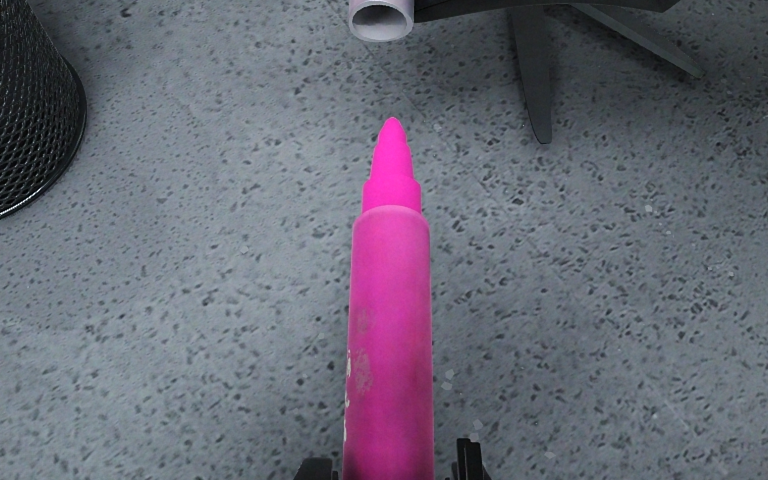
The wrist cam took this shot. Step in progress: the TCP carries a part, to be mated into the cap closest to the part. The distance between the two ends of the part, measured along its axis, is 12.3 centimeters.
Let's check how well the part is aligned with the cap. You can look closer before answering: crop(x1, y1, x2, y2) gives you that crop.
crop(250, 0, 570, 320)
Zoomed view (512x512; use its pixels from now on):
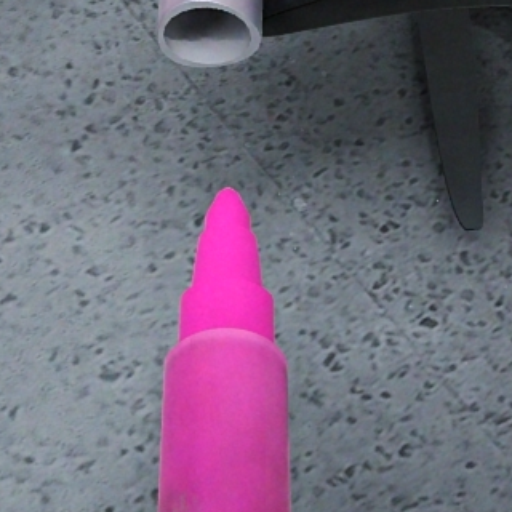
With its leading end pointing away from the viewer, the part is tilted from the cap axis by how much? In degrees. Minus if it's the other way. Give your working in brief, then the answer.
If it were straight, the part would be seen about 59° from end-on
It's seen about 54° from end-on
Its rear end leans 59 - 54 = 5° toward the viewer, so its leading end points away from the viewer
=> 5
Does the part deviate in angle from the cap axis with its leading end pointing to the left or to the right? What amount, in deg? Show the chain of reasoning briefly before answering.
Leading end at (228, 190)
30 mm back along its center line: (225, 395)
If it were straight, that would be at (220, 405)
The difference has a component of 5.1 px to the right
At about 8.34 px/mm, that's 5.1 / 8.34 = 0.6 mm
Its rear end leans asin(0.6 / 30) = 1° that way, so its leading end points to the left
=> Left, 1°
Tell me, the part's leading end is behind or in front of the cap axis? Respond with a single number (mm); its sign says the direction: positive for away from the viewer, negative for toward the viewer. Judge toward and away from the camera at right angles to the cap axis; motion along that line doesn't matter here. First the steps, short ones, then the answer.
Leading end at (228, 190), cap at (207, 36)
Gap along the axis ≈ 28.3 mm
Pushed straight in, it lands at (234, 14)
Its miss has a component of 23.7 px toward the viewer
Scale that way ≈ 4.62 px/mm
Offset = 23.7 / 4.62 = 5.1 mm
=> -5.1
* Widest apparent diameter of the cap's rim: 87 px
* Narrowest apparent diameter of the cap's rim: 56 px
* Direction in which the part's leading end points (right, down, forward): [0.01, -0.89, 0.46]
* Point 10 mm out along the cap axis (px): (204, 95)
